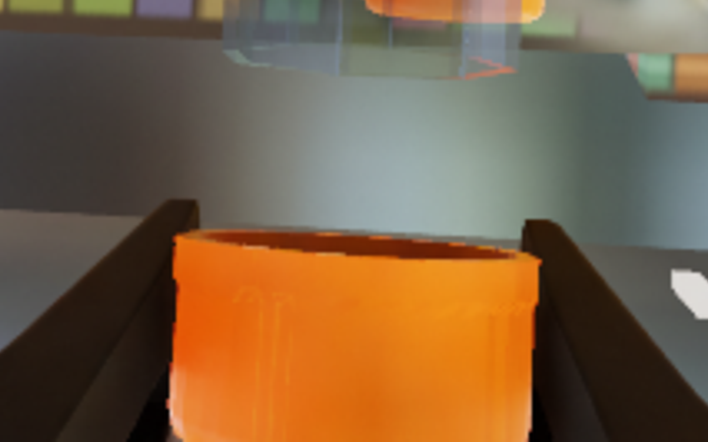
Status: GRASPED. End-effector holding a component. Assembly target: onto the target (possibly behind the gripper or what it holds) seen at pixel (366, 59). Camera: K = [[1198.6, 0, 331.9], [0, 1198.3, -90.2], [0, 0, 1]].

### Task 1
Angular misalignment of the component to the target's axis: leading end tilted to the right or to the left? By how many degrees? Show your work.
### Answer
Leading end at (357, 244)
10 mm back along its center line: (351, 366)
If it were straight, that would be at (351, 360)
The difference has a component of 0.7 px to the left
At about 11.65 px/mm, that's 0.7 / 11.65 = 0.1 mm
Its rear end leans asin(0.1 / 10) = 1° that way, so its leading end points to the right
=> right, 1°

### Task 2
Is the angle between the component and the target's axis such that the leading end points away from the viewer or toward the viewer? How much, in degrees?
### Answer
away, 11°
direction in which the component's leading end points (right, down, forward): [0.06, -0.98, 0.21]
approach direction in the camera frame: [0.05, -1.00, 0.02]
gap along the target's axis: 16.0 mm
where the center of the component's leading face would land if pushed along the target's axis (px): (366, 60)
